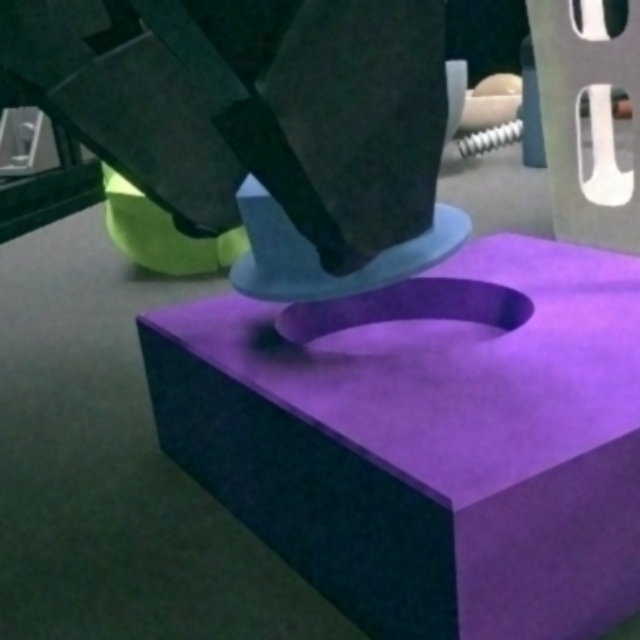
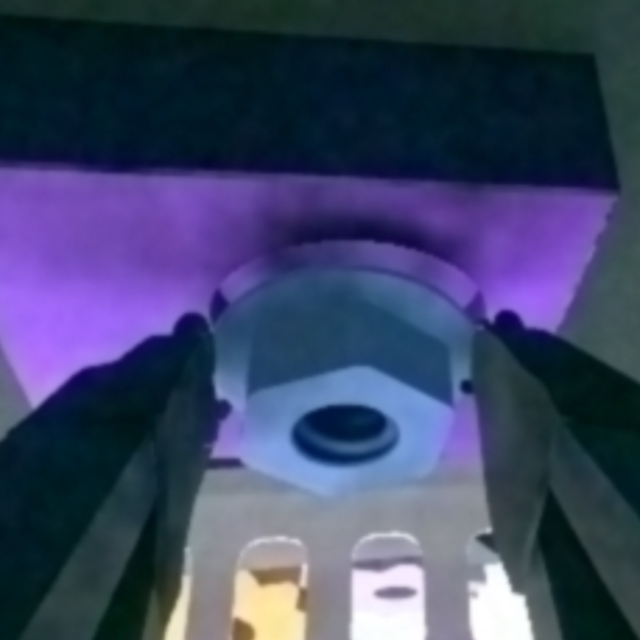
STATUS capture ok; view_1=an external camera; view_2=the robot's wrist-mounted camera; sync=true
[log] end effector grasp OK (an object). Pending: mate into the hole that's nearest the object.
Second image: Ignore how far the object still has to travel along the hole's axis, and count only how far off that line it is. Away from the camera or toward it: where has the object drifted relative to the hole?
Toward it
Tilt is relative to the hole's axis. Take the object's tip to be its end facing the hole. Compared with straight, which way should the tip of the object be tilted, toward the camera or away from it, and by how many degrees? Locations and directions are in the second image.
Toward the camera, 10.0°
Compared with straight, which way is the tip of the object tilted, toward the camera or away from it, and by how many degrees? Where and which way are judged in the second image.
Away from the camera, 10.0°
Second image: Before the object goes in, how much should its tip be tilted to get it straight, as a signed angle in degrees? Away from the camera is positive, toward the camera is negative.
-10.0°
